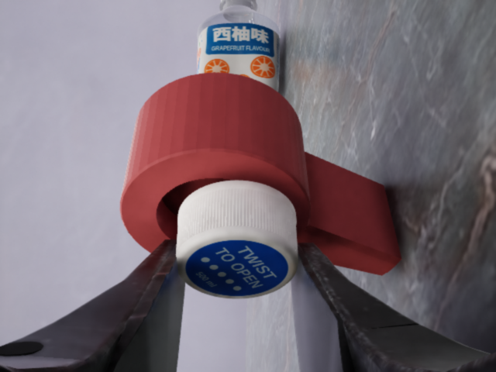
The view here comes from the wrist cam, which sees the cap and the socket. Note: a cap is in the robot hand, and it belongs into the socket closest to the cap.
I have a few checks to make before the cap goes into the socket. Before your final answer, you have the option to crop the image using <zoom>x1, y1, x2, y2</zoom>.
<zoom>80, 70, 370, 360</zoom>
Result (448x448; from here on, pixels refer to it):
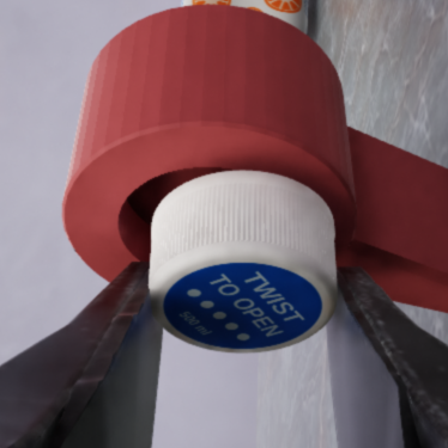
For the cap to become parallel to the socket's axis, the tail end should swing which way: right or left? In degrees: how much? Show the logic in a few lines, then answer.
Leading end at (243, 230)
10 mm back along its center line: (243, 279)
If it were straight, that would be at (243, 278)
The difference has a component of 0.0 px right
At about 6.21 px/mm, that's 0.0 / 6.21 = 0.0 mm
Its tail end leans asin(0.0 / 10) = 0° that way
=> 0°
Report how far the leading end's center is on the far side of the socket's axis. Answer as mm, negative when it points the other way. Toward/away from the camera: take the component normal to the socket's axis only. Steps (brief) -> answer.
Leading end at (243, 230), socket at (210, 229)
Gap along the axis ≈ 2.4 mm
Pushed straight in, it lands at (243, 218)
Its miss has a component of 11.2 px closer to the camera
Scale that way ≈ 3.67 px/mm
Offset = 11.2 / 3.67 = 3.1 mm
=> -3.1
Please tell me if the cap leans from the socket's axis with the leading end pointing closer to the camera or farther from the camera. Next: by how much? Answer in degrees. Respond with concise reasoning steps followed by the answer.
Leading end at (243, 230)
10 mm back along its center line: (243, 279)
If it were straight, that would be at (243, 278)
The difference has a component of 0.7 px farther from the camera
At about 3.63 px/mm, that's 0.7 / 3.63 = 0.2 mm
Its tail end leans asin(0.2 / 10) = 1° that way, so its leading end points closer to the camera
=> closer, 1°
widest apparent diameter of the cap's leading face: 182 px
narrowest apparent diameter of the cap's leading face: 111 px
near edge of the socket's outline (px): (210, 167)
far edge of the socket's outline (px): (210, 282)
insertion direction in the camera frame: [-0.01, -0.74, 0.67]
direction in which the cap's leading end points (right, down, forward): [-0.01, -0.75, 0.66]
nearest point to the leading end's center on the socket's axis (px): (209, 240)
